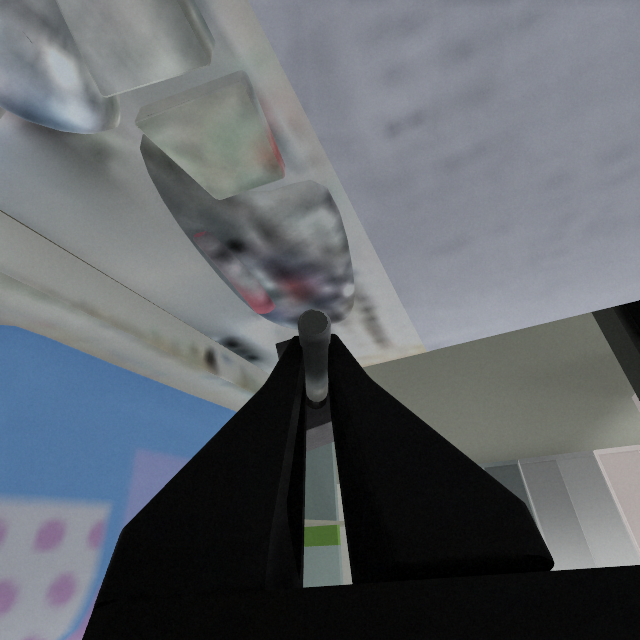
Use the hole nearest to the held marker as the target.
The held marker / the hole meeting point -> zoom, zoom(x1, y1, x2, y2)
zoom(260, 350, 370, 460)
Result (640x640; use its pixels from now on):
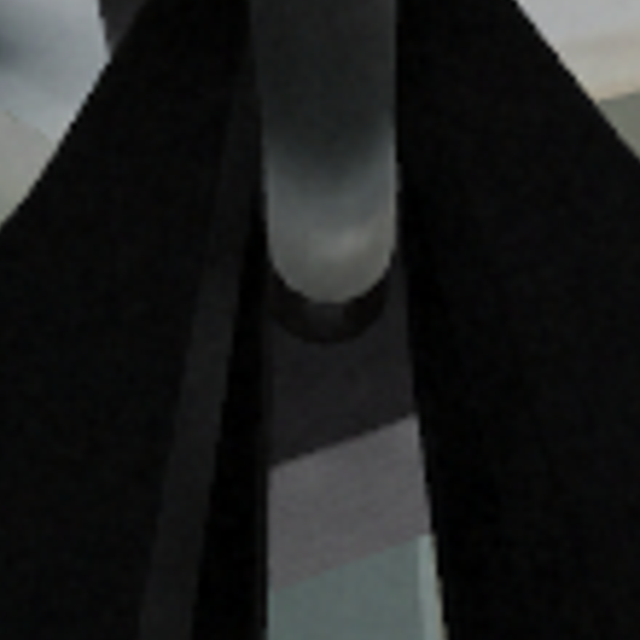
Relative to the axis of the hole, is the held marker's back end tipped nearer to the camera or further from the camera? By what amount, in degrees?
4.1° nearer
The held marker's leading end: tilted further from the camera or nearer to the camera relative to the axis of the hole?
Further
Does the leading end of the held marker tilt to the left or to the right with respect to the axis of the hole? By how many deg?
0.7° right
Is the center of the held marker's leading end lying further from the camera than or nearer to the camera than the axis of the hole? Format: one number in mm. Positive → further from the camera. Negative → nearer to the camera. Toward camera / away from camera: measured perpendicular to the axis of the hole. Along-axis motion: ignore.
-2.5
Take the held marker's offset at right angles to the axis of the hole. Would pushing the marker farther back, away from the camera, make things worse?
No
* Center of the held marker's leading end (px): (331, 244)
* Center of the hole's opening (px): (326, 282)
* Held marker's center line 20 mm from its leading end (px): (327, 156)
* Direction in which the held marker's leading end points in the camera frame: [0.00, 0.47, 0.88]
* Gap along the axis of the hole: 15.3 mm
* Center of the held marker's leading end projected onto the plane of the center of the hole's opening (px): (331, 312)
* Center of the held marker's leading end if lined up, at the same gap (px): (326, 212)
